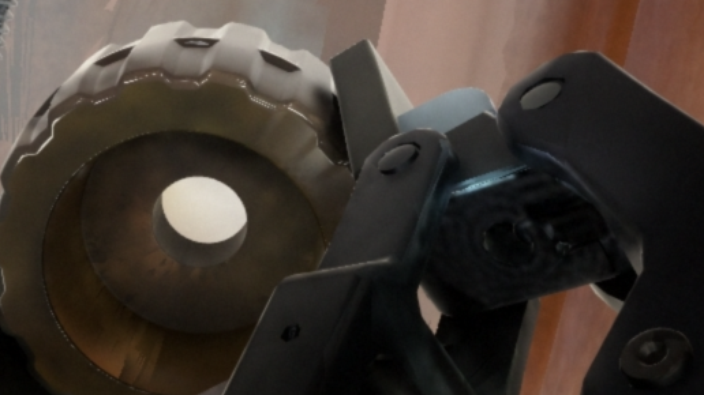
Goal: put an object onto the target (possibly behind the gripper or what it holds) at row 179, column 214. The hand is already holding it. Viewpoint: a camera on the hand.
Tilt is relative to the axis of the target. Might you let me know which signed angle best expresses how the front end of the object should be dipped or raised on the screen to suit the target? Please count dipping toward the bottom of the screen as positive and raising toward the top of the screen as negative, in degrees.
+7°
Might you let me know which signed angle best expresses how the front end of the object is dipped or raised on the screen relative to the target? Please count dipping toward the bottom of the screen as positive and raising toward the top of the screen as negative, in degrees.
-7°
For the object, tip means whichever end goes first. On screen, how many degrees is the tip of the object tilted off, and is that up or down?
7°, up
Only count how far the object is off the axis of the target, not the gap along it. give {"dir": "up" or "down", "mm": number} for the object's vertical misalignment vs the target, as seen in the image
{"dir": "down", "mm": 2.3}
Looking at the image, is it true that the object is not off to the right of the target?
Yes
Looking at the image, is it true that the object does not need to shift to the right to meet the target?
No
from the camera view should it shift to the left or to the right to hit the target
to the right
